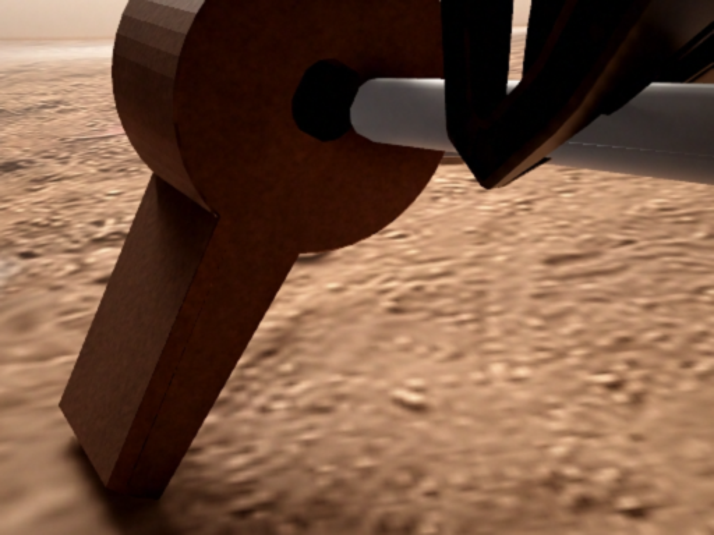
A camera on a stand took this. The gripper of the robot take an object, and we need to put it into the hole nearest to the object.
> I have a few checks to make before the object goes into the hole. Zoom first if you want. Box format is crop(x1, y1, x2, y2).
crop(210, 0, 480, 270)
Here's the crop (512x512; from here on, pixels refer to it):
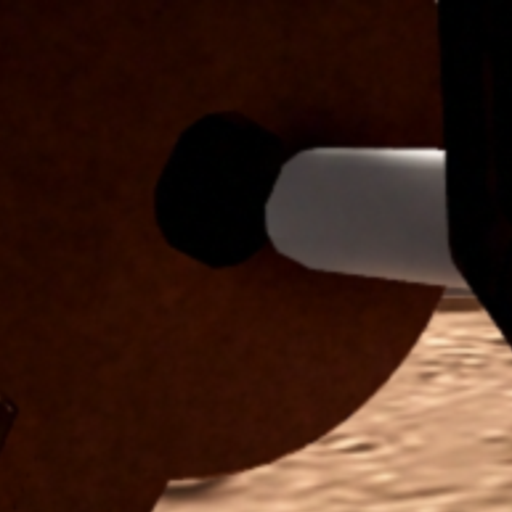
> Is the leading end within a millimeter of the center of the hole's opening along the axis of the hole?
yes
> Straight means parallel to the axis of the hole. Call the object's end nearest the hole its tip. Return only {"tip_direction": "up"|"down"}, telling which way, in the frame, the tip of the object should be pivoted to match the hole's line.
{"tip_direction": "up"}
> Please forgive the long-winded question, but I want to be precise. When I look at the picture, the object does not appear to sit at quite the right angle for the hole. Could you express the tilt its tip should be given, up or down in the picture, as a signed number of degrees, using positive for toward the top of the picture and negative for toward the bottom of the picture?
+7°
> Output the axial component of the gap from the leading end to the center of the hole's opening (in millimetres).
1.0
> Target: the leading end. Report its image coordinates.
[316, 208]
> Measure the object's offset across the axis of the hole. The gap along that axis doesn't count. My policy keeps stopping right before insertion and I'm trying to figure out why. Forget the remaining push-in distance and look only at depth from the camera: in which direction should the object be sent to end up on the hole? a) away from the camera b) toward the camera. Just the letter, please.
b
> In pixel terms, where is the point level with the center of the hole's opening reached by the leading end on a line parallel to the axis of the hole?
[311, 207]
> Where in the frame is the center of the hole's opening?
[224, 190]
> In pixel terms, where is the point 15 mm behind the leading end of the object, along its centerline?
[389, 214]
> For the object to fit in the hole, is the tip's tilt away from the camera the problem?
Yes
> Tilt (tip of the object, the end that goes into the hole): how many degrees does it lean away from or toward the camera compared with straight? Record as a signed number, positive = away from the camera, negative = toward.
4°
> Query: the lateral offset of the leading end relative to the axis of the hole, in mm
11.0
